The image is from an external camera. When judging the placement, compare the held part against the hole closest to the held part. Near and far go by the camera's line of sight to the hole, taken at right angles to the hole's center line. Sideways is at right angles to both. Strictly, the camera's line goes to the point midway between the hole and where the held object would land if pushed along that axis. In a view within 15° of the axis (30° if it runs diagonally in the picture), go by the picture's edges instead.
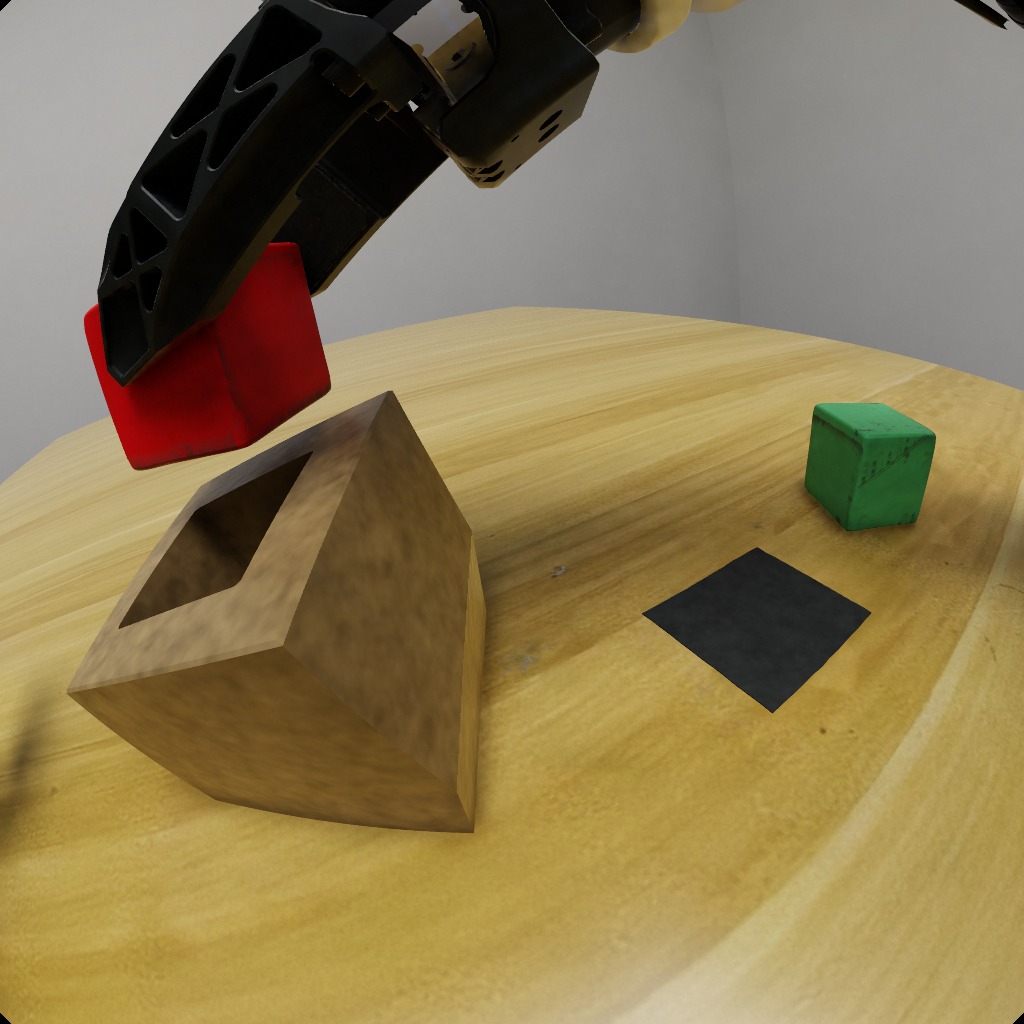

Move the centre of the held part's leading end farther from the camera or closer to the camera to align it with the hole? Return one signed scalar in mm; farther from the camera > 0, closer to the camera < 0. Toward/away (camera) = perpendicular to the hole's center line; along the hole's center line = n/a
-22.3
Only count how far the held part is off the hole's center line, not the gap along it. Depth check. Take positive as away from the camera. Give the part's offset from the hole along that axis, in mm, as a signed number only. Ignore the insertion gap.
+22.3
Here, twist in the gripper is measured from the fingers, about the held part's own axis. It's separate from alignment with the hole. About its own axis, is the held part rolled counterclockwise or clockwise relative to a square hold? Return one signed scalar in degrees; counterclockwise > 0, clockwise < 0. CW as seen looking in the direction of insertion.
-5
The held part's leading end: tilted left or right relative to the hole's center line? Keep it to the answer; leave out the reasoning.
Left
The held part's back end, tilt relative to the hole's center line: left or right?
Right
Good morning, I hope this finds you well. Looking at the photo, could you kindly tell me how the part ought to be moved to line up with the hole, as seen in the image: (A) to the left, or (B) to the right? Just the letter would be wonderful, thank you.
A
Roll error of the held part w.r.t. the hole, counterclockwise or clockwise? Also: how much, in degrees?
6° clockwise
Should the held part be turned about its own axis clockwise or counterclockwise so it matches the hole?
Counterclockwise
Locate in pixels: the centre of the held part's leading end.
x=233, y=429
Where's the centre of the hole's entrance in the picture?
x=211, y=537
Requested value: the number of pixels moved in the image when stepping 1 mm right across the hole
4.7
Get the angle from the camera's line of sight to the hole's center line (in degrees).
74
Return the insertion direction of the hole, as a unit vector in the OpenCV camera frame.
[0.37, 0.74, 0.56]
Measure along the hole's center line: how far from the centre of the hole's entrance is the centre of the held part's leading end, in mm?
11.1 mm
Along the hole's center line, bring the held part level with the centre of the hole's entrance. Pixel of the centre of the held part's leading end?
x=258, y=465
